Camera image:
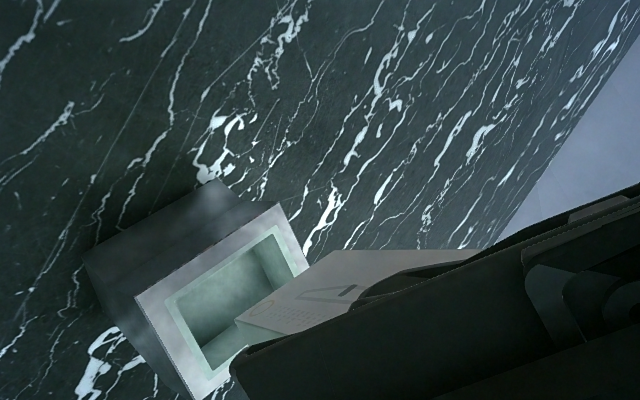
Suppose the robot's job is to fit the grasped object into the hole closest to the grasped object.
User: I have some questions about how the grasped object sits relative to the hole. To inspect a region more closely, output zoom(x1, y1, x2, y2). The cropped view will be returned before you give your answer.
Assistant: zoom(110, 60, 450, 400)
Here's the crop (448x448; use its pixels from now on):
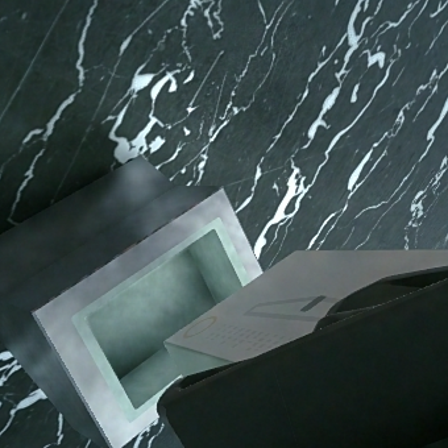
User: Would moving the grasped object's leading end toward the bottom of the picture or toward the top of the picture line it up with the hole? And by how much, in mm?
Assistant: up, 0.5 mm
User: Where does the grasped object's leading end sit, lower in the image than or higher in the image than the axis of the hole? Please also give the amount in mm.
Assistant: lower, 0.5 mm
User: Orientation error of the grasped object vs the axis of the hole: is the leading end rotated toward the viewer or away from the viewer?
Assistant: away
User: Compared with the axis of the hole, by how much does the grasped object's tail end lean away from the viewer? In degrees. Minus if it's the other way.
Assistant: -10.0
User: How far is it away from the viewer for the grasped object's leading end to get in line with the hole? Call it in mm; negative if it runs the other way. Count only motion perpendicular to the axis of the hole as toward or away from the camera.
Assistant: -10.4
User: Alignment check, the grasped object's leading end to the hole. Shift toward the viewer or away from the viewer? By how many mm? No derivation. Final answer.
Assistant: toward, 10.4 mm
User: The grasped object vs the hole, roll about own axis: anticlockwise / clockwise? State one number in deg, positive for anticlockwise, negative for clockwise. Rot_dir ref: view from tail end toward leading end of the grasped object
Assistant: -0.1
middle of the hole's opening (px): (176, 316)
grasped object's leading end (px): (257, 340)
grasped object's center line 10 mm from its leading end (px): (271, 343)
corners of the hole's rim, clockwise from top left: (83, 317), (214, 227), (256, 315), (135, 410)
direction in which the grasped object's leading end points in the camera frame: [-0.44, 0.07, 0.90]
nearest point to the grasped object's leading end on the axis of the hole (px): (231, 331)
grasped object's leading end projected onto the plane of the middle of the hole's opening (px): (200, 324)
